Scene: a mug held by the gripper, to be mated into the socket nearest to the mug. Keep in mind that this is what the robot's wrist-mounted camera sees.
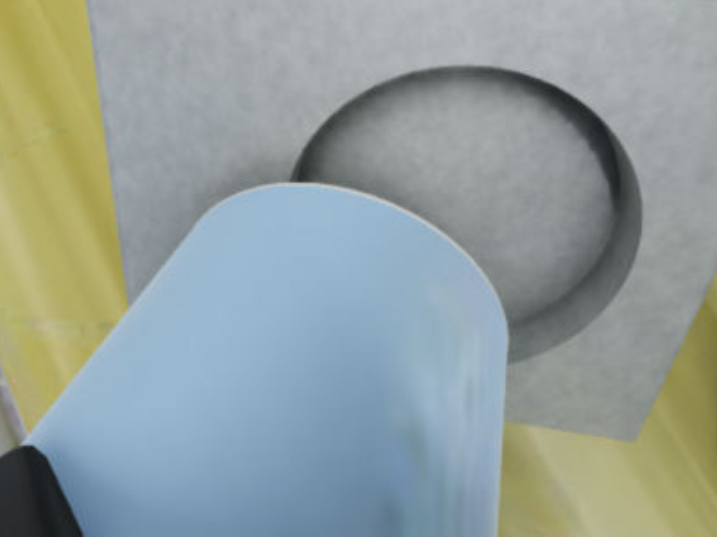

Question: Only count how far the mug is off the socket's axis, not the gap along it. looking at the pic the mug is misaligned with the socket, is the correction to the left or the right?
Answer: to the right
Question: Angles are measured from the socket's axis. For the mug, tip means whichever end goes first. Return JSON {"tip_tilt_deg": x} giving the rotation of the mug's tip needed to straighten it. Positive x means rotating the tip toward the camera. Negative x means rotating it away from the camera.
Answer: {"tip_tilt_deg": -9}
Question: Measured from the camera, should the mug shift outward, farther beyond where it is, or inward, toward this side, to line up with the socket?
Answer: Inward
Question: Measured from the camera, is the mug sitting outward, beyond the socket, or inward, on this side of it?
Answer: Outward
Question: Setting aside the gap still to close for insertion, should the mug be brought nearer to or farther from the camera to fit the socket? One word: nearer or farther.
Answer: nearer
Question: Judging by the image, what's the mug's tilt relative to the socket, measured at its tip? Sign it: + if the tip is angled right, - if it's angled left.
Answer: 8°
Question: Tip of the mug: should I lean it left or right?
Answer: Left.
